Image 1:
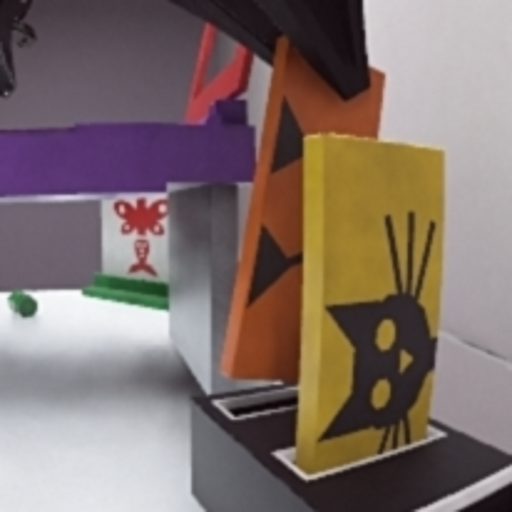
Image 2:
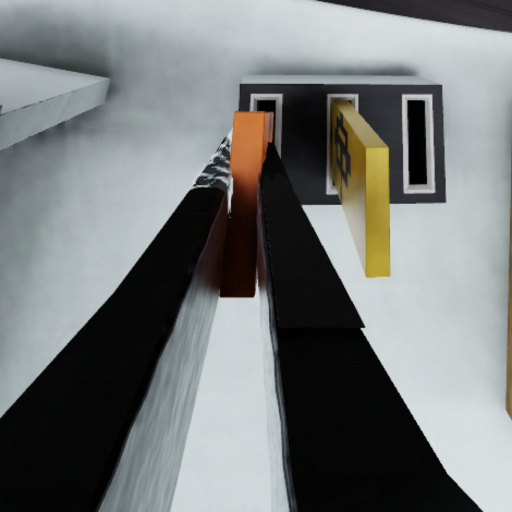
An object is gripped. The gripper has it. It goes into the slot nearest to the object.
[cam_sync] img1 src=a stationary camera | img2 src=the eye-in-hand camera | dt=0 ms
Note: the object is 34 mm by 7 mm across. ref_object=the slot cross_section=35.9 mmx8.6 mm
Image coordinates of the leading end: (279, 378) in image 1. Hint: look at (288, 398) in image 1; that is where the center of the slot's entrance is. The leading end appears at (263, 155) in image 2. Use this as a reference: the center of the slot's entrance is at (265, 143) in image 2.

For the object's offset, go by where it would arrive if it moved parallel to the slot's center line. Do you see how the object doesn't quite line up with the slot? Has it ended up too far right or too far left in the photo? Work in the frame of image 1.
It's ended up too far left.
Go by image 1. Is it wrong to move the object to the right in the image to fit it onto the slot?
No
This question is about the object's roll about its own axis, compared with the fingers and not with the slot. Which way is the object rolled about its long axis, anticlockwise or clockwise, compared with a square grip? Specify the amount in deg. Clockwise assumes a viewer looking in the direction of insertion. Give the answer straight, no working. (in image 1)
Clockwise, 1 degree
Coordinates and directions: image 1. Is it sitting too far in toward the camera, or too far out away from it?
Too far in toward the camera
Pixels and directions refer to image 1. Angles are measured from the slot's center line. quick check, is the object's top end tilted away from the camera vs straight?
yes
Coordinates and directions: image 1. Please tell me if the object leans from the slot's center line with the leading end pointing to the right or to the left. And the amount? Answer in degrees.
Left, 9 degrees
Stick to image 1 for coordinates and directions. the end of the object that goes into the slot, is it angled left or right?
left
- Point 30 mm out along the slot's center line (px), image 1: (292, 291)
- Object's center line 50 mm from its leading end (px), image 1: (313, 197)
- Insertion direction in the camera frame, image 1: [0.00, 0.99, 0.14]
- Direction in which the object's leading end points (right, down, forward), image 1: [-0.18, 0.98, 0.05]
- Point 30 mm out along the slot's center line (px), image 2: (262, 167)
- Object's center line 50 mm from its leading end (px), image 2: (255, 171)
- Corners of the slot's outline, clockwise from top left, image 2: (254, 97), (278, 98), (275, 190), (250, 190)
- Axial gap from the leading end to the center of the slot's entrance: 6 mm
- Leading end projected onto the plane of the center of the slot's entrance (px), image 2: (263, 151)
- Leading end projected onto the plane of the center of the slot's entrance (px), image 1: (278, 399)
